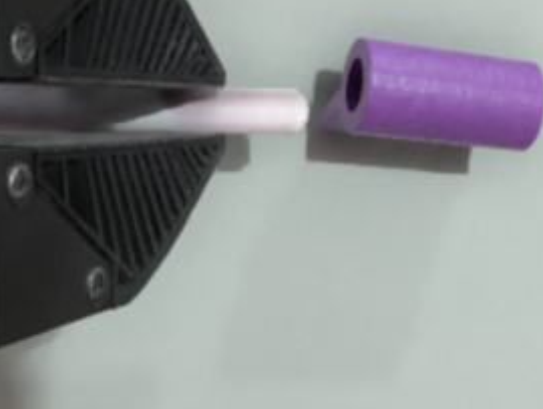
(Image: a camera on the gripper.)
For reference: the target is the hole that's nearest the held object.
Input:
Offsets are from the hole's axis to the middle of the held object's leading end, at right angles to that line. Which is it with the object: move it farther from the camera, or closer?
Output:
Move it farther from the camera, 11 mm.
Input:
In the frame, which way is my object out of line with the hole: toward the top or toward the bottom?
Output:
bottom
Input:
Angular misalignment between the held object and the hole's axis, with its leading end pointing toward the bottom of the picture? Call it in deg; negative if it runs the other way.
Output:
-6
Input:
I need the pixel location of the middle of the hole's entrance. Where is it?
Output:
[354, 84]
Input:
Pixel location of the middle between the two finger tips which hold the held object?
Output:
[156, 110]
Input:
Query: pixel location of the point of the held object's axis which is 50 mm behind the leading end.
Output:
[34, 108]
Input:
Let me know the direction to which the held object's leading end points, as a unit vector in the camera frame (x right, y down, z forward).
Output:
[0.90, 0.01, 0.43]
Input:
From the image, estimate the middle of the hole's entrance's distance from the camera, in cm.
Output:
22.8 cm
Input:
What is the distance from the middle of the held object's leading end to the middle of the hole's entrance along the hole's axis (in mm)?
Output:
13 mm
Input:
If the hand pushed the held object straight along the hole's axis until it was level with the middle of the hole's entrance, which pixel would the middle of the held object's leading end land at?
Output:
[366, 118]
